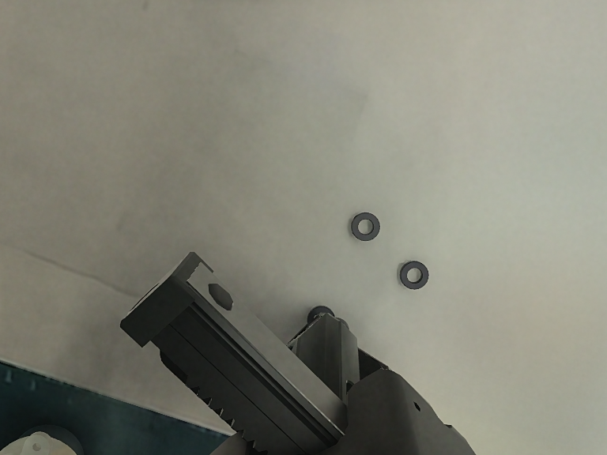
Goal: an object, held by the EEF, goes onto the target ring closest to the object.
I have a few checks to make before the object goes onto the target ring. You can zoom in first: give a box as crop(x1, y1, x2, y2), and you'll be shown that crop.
crop(290, 280, 390, 380)
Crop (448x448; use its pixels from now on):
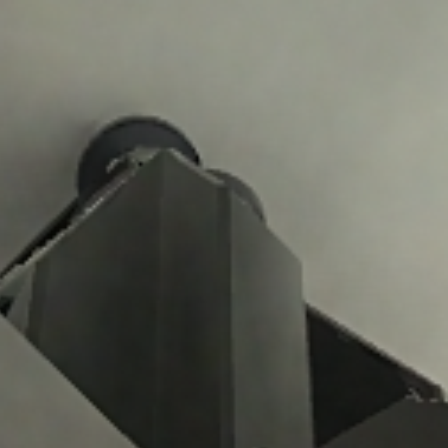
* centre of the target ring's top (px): (140, 183)
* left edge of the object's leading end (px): (139, 233)
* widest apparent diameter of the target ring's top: 128 px
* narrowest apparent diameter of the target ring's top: 123 px
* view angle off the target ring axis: 15.2°
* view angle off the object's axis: 28.6°
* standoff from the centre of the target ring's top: 1.2 mm
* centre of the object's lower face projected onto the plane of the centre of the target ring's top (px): (201, 219)
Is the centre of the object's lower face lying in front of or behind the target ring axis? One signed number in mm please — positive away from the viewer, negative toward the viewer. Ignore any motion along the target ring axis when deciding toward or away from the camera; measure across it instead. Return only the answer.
3.7
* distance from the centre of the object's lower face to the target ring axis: 5.3 mm
